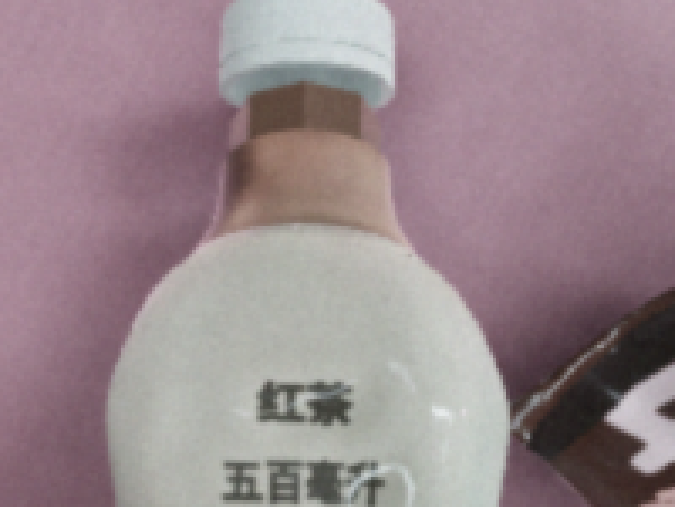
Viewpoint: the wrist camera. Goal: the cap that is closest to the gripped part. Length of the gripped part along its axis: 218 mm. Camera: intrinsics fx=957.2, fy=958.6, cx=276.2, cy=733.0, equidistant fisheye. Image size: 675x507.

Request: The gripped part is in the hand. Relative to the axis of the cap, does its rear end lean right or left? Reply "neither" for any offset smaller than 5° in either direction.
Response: neither
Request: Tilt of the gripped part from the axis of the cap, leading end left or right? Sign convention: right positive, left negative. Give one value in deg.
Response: 0
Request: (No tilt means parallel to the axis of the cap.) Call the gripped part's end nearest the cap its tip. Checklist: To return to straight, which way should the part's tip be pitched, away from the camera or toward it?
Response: The tip should be pitched 14° toward the camera.
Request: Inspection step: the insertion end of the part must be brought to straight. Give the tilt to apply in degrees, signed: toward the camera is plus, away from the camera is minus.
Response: 14°
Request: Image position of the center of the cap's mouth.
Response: (307, 92)
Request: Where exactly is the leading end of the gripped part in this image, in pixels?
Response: (305, 120)
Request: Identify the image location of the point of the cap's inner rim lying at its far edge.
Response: (306, 116)
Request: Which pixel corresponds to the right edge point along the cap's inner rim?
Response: (384, 94)
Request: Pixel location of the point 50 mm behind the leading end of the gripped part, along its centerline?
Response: (304, 383)
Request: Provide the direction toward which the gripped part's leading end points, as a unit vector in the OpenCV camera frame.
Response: [0.01, -1.00, -0.07]
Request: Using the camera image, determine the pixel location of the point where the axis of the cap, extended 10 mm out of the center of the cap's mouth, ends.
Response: (306, 142)
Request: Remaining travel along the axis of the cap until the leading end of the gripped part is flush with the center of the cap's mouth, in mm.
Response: 7.1 mm
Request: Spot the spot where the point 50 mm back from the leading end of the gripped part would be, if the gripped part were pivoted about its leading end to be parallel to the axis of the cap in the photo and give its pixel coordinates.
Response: (302, 395)
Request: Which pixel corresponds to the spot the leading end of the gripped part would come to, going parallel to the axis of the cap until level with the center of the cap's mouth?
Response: (306, 85)
